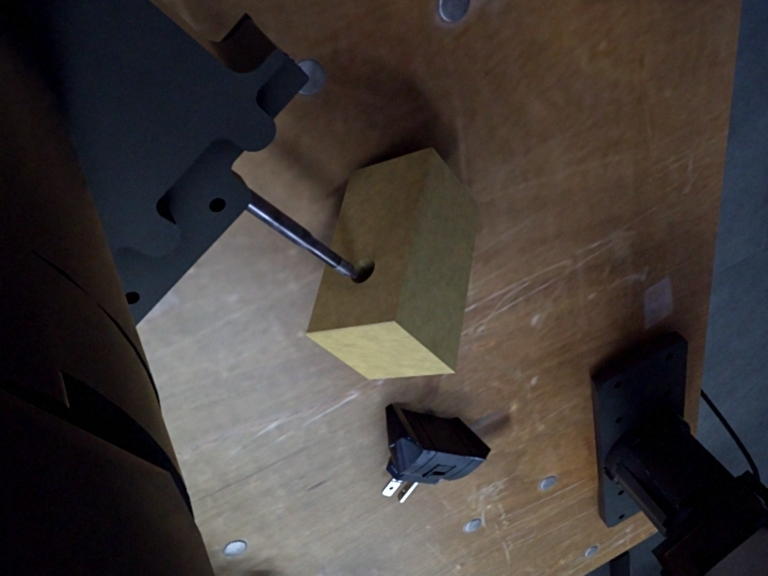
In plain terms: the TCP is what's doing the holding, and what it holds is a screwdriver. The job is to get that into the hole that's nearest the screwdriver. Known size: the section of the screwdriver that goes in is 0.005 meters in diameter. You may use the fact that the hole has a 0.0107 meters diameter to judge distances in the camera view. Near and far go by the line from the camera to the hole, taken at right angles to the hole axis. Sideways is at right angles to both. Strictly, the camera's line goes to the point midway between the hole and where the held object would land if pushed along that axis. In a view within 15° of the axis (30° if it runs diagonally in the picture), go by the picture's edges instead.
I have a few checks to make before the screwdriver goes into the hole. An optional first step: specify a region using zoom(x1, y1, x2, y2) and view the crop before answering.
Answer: zoom(290, 220, 400, 330)
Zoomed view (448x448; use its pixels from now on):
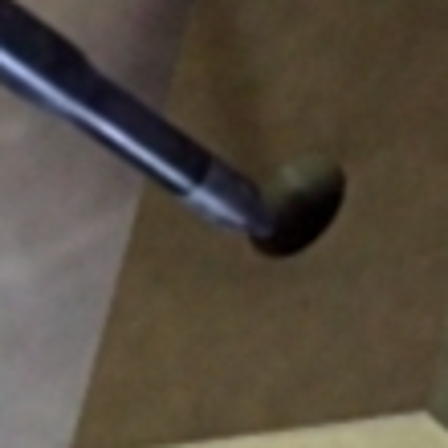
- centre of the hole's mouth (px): [296, 206]
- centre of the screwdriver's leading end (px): [269, 228]
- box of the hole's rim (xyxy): [247, 155, 345, 258]
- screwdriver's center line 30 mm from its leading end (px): [36, 63]
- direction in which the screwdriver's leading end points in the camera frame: [0.60, 0.43, 0.68]
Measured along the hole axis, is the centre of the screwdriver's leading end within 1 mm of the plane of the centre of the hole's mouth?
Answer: yes
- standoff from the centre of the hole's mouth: 0.8 mm
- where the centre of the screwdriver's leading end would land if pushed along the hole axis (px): [274, 232]
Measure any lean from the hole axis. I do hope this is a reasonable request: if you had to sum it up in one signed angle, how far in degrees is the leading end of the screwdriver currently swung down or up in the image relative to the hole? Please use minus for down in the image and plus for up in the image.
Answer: +4°
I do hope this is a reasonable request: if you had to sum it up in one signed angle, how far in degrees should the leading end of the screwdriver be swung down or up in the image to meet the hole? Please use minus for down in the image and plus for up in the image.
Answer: -4°
